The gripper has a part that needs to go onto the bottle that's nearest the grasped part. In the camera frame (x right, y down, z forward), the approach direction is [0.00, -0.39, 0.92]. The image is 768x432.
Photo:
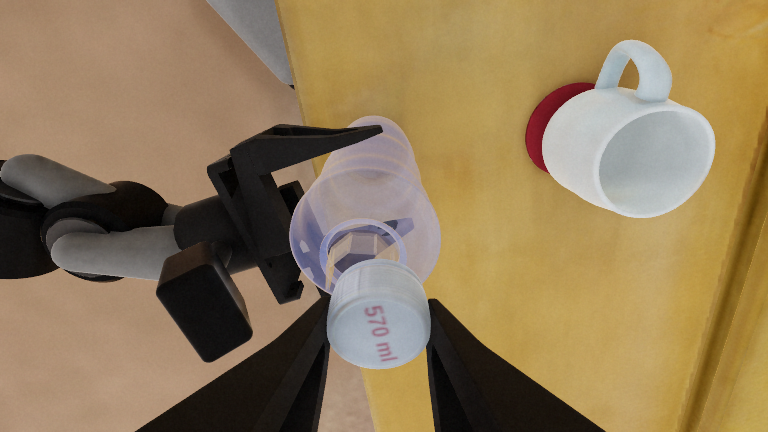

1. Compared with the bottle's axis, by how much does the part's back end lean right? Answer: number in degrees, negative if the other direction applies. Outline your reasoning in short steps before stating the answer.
Leading end at (379, 295)
10 mm back along its center line: (378, 315)
If it were straight, that would be at (378, 313)
The difference has a component of 0.2 px right
At about 3.04 px/mm, that's 0.2 / 3.04 = 0.1 mm
Its back end leans asin(0.1 / 10) = 1° that way, so its leading end points left
So: 1
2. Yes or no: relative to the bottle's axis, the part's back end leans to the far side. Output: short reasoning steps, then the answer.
If it were straight, the part would be seen about 36° from end-on
It's seen about 40° from end-on
Its back end leans 40 - 36 = 4° to the far side, so its leading end points to the near side
So: yes
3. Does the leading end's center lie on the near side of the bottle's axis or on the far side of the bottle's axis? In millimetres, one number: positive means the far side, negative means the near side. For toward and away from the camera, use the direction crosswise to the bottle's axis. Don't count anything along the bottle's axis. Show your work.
Leading end at (379, 295), bottle at (360, 280)
Gap along the axis ≈ 7.9 mm
Pushed straight on, it lands at (379, 283)
Its miss has a component of 1.0 px to the far side
Scale that way ≈ 2.25 px/mm
Offset = 1.0 / 2.25 = 0.4 mm
So: 0.4
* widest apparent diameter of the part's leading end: 90 px
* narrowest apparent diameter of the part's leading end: 71 px
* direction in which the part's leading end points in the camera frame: [-0.01, -0.45, 0.90]
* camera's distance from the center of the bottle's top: 13.1 cm
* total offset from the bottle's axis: 7.2 mm
